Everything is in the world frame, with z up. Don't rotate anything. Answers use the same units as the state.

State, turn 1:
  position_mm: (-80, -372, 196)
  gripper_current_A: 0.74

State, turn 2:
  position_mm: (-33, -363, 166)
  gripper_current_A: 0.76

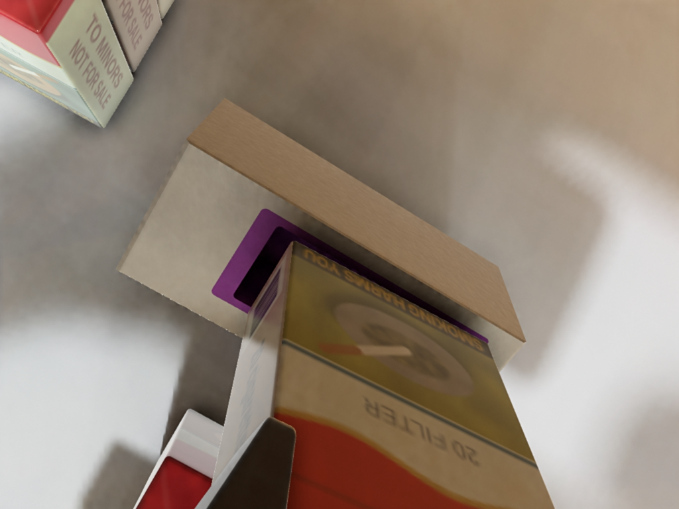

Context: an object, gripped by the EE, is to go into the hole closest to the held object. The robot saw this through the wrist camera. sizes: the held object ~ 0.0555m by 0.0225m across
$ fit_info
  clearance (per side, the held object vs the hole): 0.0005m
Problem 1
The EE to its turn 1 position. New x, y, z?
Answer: (-80, -372, 196)
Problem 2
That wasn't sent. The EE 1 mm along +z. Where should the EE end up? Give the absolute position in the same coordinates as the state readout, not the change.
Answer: (-33, -363, 167)
